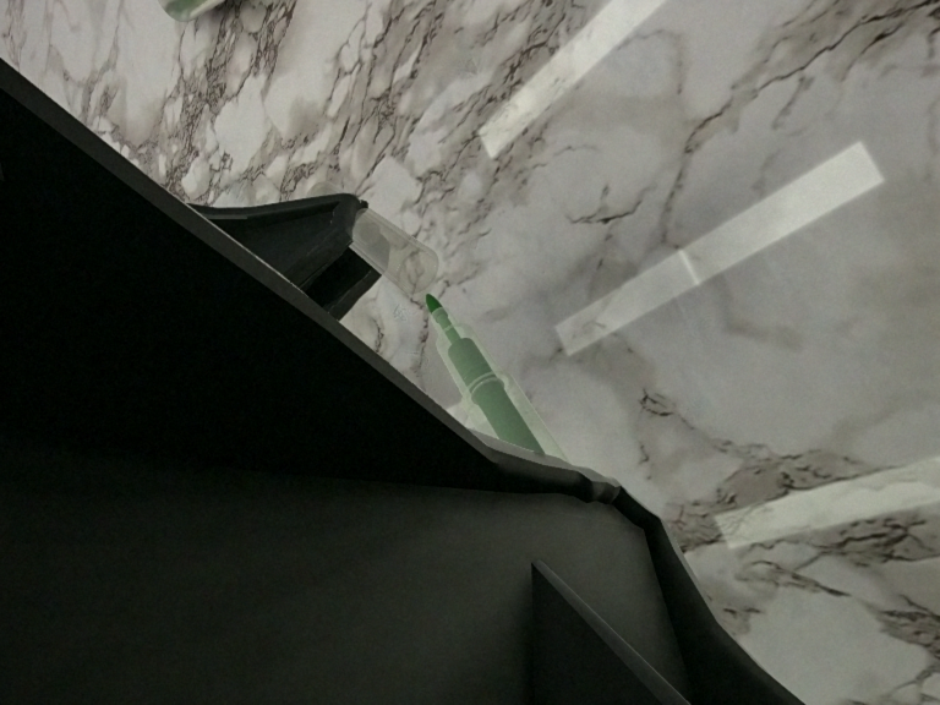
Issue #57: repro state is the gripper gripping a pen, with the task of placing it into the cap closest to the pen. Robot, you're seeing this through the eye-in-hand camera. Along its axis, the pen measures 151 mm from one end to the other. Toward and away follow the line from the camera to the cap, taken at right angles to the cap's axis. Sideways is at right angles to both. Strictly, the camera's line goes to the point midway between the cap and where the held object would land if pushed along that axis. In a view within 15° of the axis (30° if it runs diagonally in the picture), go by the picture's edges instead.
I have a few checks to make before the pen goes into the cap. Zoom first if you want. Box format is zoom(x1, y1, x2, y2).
zoom(300, 200, 510, 410)
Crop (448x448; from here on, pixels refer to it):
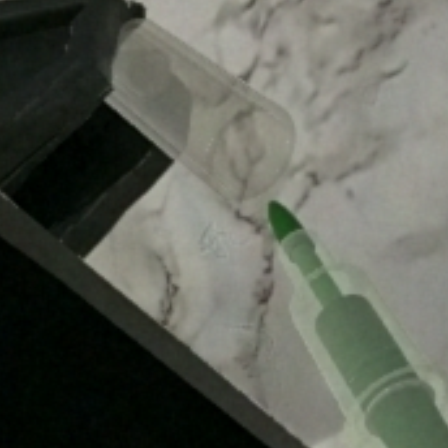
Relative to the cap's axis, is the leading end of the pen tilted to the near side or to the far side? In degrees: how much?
Far side, 4°
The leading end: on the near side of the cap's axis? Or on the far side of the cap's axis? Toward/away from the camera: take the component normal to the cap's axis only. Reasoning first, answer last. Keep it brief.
Leading end at (270, 202), cap at (251, 152)
Gap along the axis ≈ 8.0 mm
Pushed straight in, it lands at (221, 164)
Its miss has a component of 17.6 px to the near side
Scale that way ≈ 7.67 px/mm
Offset = 17.6 / 7.67 = 2.3 mm
Answer: Near side
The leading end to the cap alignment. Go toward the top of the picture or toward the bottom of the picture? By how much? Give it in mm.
Up, 2.6 mm
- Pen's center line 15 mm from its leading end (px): (338, 309)
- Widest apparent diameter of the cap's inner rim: 90 px
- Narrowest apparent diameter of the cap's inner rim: 64 px
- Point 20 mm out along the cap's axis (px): (383, 251)
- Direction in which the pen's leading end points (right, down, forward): [-0.42, -0.65, 0.63]
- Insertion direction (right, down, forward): [-0.62, -0.50, 0.61]
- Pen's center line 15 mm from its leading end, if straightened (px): (373, 281)
